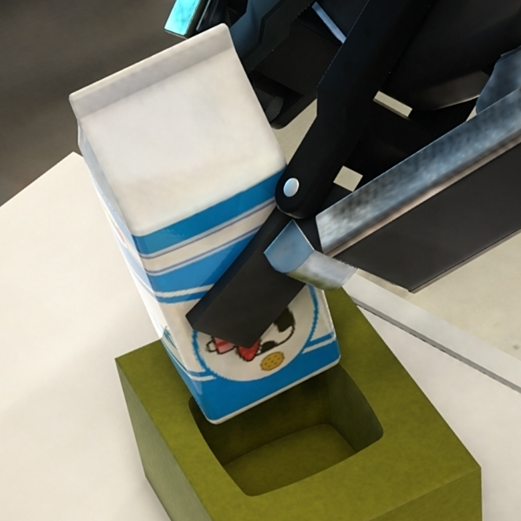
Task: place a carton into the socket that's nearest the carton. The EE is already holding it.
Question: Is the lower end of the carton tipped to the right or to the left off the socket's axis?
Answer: right

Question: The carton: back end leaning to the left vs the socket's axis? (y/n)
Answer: yes

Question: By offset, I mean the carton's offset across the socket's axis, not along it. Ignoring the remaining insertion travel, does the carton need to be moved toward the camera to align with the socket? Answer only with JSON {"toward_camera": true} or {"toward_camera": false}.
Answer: {"toward_camera": true}

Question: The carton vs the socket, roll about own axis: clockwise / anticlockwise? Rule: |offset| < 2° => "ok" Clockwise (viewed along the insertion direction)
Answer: ok

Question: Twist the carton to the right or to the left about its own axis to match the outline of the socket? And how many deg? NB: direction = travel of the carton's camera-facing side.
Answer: right, 2°

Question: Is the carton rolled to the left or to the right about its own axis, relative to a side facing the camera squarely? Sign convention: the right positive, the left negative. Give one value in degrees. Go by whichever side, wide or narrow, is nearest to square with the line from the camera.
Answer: 10

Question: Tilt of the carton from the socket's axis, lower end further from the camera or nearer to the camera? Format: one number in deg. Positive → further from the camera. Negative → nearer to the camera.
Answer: 4
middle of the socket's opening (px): (284, 416)
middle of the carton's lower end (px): (250, 349)
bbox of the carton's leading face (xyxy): [158, 272, 345, 430]
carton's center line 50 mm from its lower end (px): (207, 227)
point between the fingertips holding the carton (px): (181, 282)
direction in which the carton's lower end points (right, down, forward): [0.17, 0.61, 0.77]
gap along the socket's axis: 0.005 m
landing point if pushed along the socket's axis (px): (252, 360)
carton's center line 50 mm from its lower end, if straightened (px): (227, 214)
